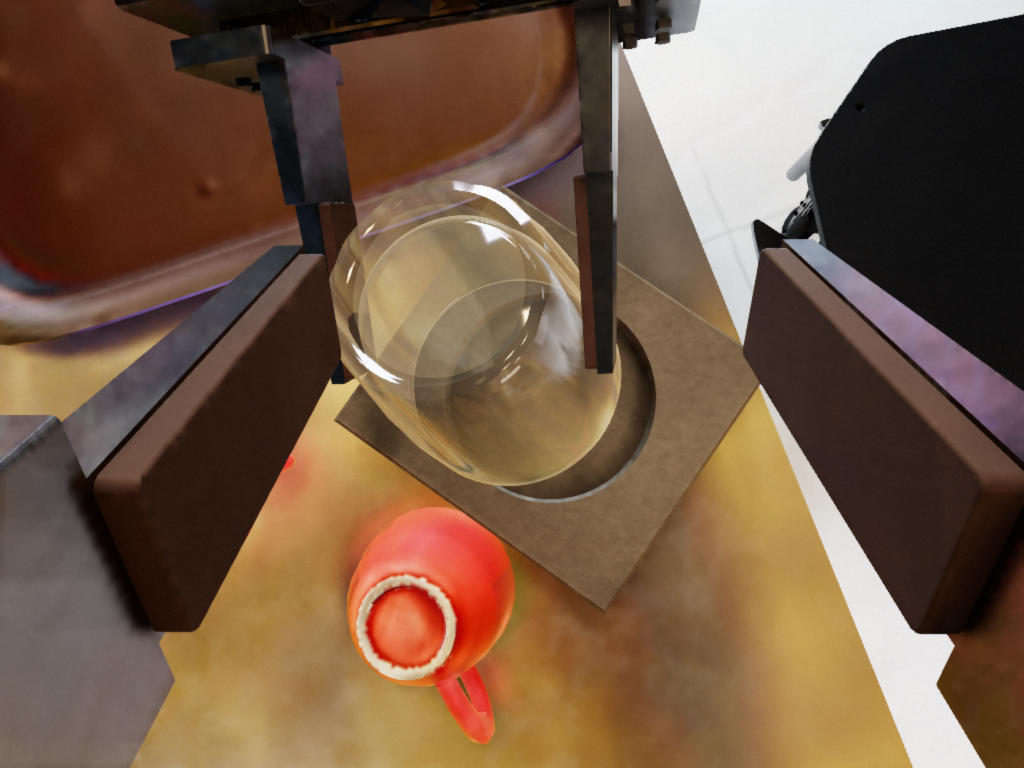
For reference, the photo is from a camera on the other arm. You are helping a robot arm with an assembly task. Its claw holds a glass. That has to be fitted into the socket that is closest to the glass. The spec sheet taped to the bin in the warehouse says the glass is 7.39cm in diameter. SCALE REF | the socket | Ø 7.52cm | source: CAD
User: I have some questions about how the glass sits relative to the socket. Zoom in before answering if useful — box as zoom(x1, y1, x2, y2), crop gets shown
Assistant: zoom(240, 250, 680, 690)
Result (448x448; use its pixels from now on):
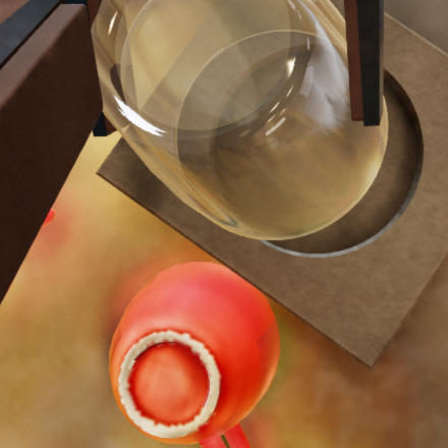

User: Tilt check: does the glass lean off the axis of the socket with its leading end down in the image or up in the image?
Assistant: Down

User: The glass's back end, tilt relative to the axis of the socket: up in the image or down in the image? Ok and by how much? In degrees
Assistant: 9.9 deg up

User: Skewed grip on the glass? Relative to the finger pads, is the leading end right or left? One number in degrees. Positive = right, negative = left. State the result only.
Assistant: -0.3

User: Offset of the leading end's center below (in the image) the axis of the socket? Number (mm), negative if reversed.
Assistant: -6.0

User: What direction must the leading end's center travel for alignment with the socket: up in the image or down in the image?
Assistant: Down

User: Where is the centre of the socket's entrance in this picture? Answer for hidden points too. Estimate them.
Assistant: [315, 149]

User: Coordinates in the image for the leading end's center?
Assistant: [276, 129]

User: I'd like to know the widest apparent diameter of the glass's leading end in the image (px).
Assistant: 221

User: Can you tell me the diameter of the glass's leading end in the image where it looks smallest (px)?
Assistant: 207

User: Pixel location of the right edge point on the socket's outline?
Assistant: [423, 149]

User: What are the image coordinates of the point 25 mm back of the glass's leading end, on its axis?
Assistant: [258, 107]

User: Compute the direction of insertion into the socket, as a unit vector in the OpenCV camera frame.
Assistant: [0.03, 0.08, 1.00]

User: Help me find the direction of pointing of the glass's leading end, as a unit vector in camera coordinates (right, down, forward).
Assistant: [0.22, 0.25, 0.94]

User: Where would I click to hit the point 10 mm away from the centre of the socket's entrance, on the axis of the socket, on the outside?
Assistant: [316, 147]

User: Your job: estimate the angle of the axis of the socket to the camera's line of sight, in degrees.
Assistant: 3.7

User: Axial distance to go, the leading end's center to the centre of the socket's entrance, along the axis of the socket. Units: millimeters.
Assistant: Can't tell exactly when looking along the axis: about 3 to 28 mm. A side view would settle it.

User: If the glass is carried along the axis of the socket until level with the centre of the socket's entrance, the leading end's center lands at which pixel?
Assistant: [277, 132]

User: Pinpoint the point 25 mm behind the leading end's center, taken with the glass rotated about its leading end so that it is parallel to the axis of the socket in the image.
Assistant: [273, 121]

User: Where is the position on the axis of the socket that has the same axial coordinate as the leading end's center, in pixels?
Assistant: [316, 147]
